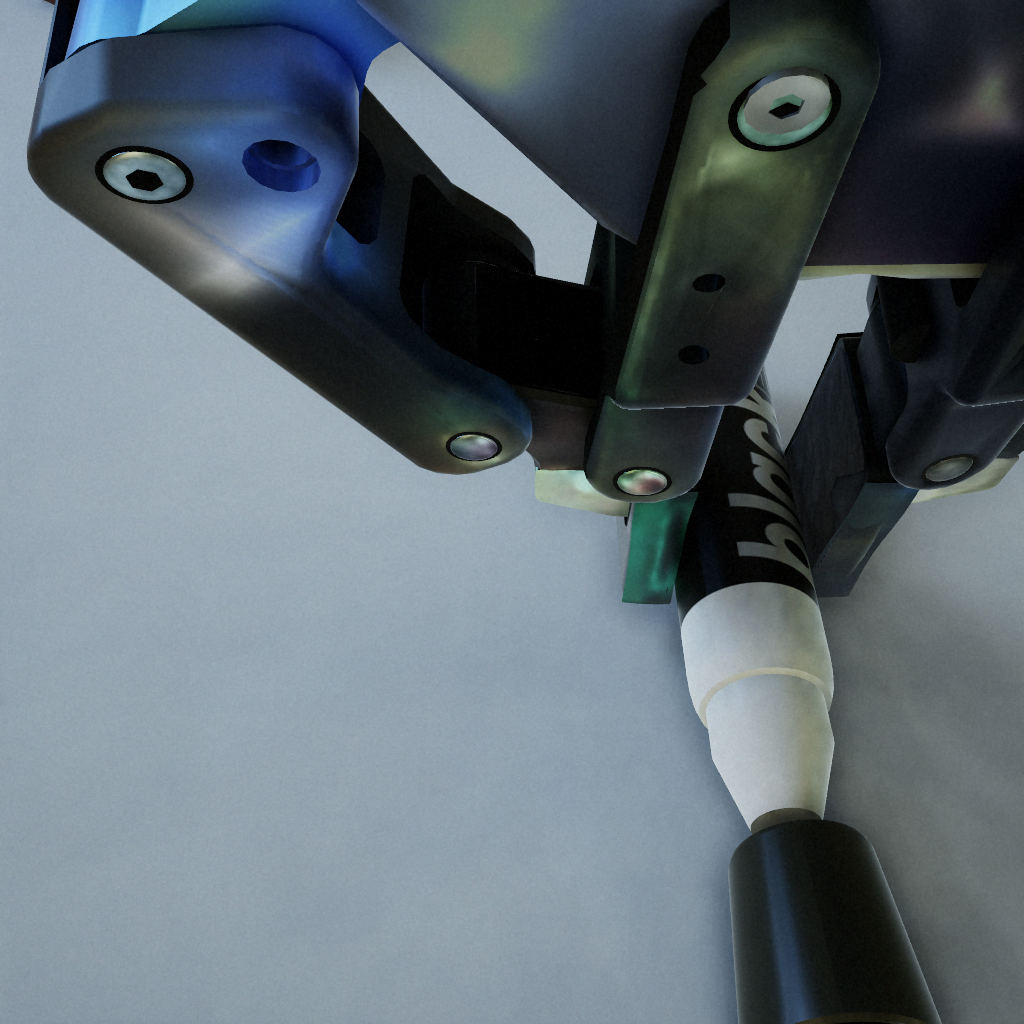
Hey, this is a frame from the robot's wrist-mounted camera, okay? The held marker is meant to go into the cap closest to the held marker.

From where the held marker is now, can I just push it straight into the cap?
Not yet. Swing the held marker's back end 4.4° away from the camera, pivoting on its leading end. Move the held marker 0.7 mm right and 2.3 mm away from the camera. Then slide it straight in.
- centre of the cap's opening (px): (800, 860)
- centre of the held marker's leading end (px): (786, 826)
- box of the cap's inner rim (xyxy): [734, 822, 866, 895]
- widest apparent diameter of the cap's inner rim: 133 px
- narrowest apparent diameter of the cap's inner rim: 71 px
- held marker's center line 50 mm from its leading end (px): (729, 510)
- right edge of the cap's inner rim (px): (866, 849)
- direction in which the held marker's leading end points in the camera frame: [0.00, 0.71, -0.70]
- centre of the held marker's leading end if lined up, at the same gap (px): (794, 836)
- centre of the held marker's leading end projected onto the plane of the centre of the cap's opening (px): (791, 849)
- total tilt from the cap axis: 4.8°
